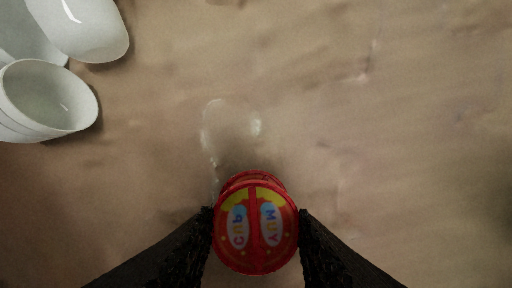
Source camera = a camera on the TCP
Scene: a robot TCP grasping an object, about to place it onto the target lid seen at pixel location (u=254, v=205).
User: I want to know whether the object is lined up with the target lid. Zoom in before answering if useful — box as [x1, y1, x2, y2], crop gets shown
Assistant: [170, 128, 330, 288]
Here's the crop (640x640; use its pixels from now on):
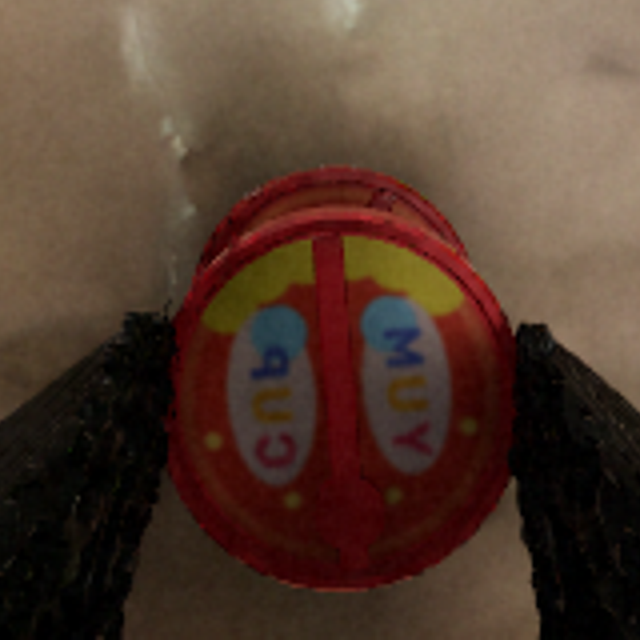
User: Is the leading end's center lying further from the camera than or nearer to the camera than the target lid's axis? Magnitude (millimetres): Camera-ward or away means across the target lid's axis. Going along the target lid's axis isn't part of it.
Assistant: Further, 2.5 mm
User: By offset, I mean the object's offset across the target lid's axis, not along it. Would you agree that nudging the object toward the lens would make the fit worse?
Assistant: No
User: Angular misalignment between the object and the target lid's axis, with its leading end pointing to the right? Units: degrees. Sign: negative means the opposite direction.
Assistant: 0
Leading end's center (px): [340, 382]
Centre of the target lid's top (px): [337, 311]
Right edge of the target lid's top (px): [481, 312]
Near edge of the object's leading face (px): [342, 205]
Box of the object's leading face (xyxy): [165, 206, 516, 562]
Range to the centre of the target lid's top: 13.0 cm
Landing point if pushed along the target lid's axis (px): [340, 325]
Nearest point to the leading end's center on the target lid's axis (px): [336, 364]
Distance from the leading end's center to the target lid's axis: 2.6 mm
